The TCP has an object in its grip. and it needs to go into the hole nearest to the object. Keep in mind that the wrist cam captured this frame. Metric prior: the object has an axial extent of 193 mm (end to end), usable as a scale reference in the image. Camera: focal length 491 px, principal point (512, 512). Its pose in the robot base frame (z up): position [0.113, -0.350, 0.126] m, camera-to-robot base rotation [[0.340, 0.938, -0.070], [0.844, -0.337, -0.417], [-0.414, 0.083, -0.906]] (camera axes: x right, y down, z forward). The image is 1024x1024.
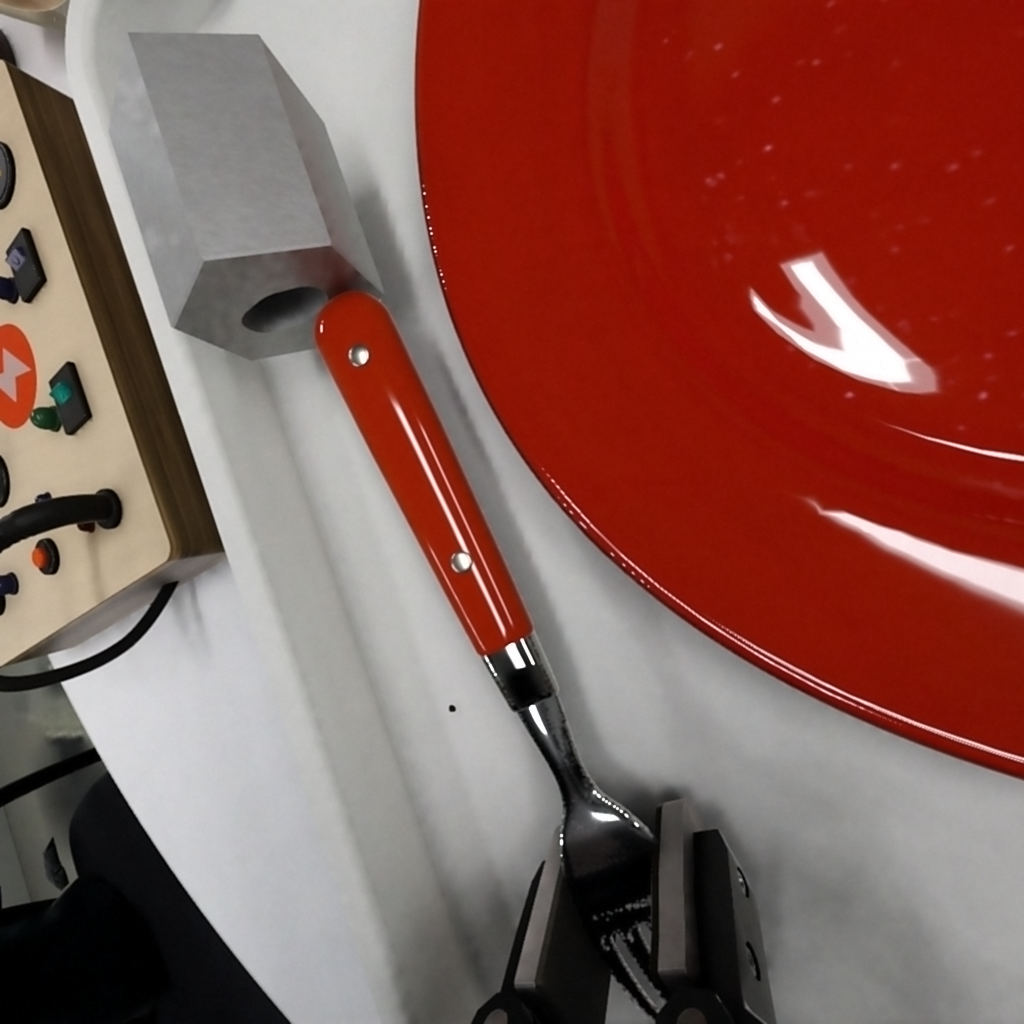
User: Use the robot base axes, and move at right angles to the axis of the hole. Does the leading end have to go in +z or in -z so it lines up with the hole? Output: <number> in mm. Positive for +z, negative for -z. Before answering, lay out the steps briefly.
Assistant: Move right ≈ -11.9 mm, along [0.00, 0.78, -0.62]
Move away from the camera ≈ 1.0 mm, along [0.00, -0.62, -0.78]
z: -11.9 × -0.62 + 1.0 × -0.78 = 6.6 mm
=> 6.6
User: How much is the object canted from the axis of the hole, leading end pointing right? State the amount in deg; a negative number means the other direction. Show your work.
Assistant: Leading end at (338, 298)
50 mm back along its center line: (432, 492)
If it were straight, that would be at (408, 501)
The difference has a component of 24.9 px right
At about 4.5 px/mm, that's 24.9 / 4.5 = 5.5 mm
Its back end leans asin(5.5 / 50) = 6° that way, so its leading end points left
=> -6
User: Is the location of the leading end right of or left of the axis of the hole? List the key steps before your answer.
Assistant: Leading end at (338, 298), hole at (285, 310)
Gap along the axis ≈ 0.4 mm
Pushed straight in, it lands at (337, 297)
Its miss has a component of 54.1 px right
Scale that way ≈ 4.54 px/mm
Offset = 54.1 / 4.54 = 11.9 mm
=> Right
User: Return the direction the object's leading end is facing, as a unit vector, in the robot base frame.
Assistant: [-0.99, -0.09, 0.06]
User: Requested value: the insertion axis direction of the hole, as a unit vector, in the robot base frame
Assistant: [-1.00, 0.00, 0.00]
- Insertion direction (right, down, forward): [-0.34, -0.94, 0.07]
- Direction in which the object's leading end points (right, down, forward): [-0.44, -0.90, 0.05]
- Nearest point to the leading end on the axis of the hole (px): (286, 312)
